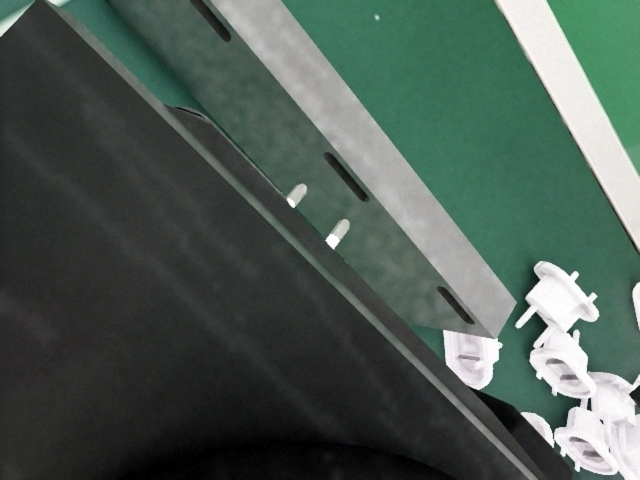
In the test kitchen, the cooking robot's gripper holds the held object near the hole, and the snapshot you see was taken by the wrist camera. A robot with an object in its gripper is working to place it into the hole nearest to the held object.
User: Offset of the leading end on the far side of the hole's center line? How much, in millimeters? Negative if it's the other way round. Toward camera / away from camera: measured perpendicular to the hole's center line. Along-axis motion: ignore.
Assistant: -6.9

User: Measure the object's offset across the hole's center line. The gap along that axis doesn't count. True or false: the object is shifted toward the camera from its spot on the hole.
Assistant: True

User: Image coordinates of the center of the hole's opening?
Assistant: x=346, y=177

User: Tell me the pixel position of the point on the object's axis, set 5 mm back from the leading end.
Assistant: x=316, y=215

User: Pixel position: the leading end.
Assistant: x=325, y=203

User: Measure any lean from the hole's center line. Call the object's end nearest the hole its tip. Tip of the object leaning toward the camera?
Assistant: No

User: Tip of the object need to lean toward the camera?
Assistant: Yes

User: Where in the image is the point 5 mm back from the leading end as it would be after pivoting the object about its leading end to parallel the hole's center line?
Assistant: x=316, y=214

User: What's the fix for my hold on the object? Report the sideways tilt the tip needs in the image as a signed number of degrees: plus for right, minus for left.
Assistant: 2.0°

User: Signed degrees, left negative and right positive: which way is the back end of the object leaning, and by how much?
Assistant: +2.0°

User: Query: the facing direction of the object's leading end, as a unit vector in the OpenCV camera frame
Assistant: [0.55, -0.73, 0.40]

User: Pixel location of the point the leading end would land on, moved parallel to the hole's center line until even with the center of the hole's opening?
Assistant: x=353, y=170

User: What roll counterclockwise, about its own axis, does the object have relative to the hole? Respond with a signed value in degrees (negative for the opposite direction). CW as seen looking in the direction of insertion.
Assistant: +16.0

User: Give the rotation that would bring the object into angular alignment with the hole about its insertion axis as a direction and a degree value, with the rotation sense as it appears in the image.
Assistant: clockwise 16.0 deg
